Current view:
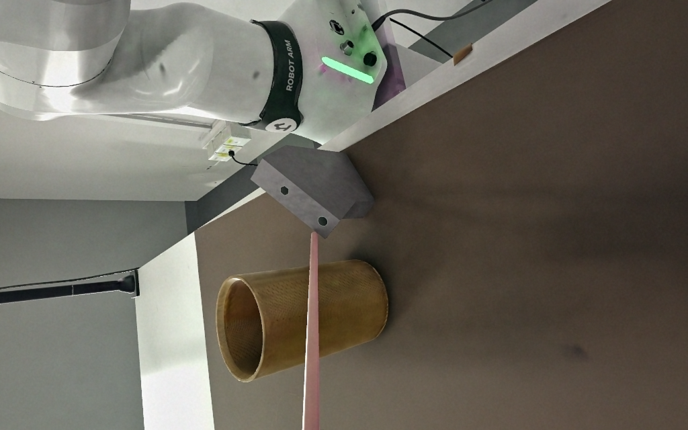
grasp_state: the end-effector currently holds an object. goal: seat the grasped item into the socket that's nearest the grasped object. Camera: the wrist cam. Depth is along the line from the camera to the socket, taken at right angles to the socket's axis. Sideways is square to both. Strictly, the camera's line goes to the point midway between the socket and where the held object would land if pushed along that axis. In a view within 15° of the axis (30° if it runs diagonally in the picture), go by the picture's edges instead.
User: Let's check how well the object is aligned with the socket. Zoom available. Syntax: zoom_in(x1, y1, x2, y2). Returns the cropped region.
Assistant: zoom_in(270, 200, 370, 300)
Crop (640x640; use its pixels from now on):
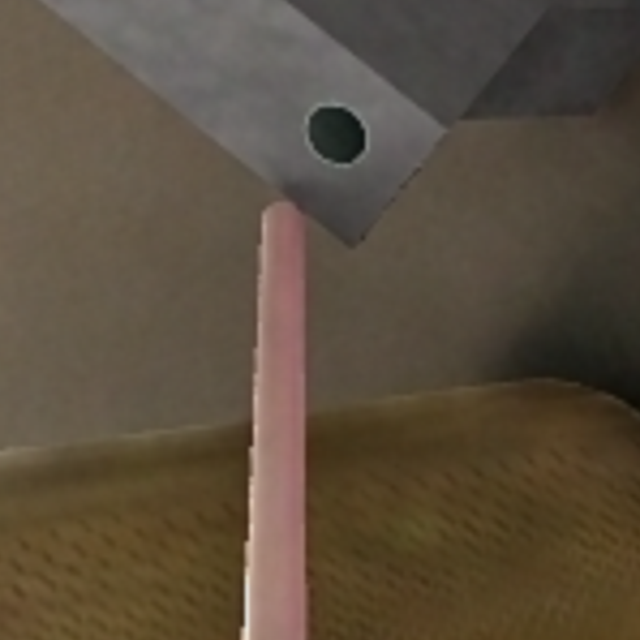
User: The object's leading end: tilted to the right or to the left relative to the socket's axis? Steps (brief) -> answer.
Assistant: Leading end at [282, 213]
50 mm back along its center line: [278, 435]
If it were straight, that would be at [113, 406]
The difference has a component of 142.9 px to the right
At about 8.8 px/mm, that's 142.9 / 8.8 = 16.2 mm
Its tail end leans asin(16.2 / 50) = 19° that way, so its leading end points to the left
Answer: Left
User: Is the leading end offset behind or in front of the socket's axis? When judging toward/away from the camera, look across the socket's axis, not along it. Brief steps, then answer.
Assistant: Leading end at [282, 213], socket at [336, 134]
Gap along the axis ≈ 3.5 mm
Pushed straight in, it lands at [293, 202]
Its miss has a component of 79.2 px away from the viewer
Scale that way ≈ 6.3 px/mm
Offset = 79.2 / 6.3 = 12.6 mm
Answer: Behind
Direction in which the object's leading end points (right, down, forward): [-0.06, -0.46, 0.89]
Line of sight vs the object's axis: 30 degrees
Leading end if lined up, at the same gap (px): [326, 145]
